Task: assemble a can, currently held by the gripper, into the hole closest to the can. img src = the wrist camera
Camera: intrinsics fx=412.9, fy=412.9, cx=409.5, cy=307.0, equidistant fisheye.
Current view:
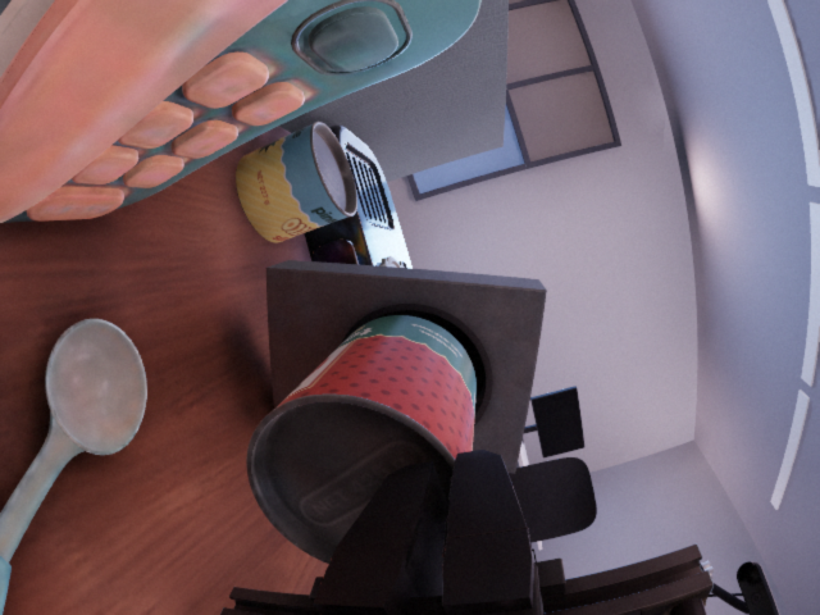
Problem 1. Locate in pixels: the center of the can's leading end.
(403, 384)

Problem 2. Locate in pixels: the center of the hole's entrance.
(411, 381)

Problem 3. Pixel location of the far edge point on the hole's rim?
(388, 437)

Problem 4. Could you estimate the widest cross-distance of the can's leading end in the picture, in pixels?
143

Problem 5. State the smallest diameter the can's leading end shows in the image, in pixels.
128

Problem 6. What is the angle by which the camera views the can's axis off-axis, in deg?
27

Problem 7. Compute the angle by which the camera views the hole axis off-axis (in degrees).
26

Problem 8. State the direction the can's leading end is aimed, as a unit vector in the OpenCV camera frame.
[0.17, -0.23, 0.96]

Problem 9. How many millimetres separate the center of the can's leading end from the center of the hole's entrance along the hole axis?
5.1 mm

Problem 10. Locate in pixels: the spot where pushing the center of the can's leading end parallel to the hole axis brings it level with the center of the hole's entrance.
(405, 380)

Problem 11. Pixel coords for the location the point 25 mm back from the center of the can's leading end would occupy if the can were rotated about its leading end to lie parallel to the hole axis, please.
(392, 411)

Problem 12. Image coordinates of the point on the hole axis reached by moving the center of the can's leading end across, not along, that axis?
(409, 386)

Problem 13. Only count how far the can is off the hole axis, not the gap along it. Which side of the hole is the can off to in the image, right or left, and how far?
Left, 2.9 mm

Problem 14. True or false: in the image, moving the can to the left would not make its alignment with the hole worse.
False

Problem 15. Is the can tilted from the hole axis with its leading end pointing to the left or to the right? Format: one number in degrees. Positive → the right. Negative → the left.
+1
